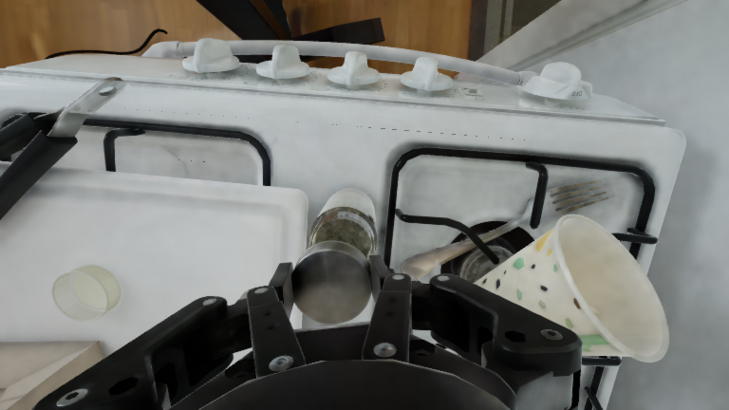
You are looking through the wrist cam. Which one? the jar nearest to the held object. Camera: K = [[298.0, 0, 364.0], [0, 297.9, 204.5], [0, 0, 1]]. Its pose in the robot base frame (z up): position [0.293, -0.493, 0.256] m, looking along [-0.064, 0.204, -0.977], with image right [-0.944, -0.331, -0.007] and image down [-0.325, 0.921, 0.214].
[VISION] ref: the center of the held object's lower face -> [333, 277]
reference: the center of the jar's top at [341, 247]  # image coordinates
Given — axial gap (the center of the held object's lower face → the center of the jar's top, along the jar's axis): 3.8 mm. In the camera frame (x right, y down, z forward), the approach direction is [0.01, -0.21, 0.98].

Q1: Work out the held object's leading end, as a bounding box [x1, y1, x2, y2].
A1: [294, 239, 372, 312]
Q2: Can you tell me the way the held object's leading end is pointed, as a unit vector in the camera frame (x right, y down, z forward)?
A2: [0.02, -0.20, 0.98]
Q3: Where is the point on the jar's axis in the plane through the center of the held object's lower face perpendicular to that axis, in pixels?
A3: [341, 250]
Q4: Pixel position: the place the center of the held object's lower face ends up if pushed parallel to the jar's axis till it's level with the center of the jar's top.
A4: [334, 274]
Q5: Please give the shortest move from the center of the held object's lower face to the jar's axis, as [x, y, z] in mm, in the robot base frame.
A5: [1.0, -17.2, 0.0]
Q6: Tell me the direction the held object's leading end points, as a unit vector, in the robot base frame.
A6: [-0.01, 0.01, -1.00]
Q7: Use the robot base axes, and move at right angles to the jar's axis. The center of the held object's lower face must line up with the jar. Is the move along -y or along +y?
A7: -y
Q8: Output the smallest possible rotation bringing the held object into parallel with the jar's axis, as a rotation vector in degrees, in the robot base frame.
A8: [0, -1, 0]
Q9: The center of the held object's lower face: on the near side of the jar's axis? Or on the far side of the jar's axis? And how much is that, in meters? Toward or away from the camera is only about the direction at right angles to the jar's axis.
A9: far side, 0.0172 m
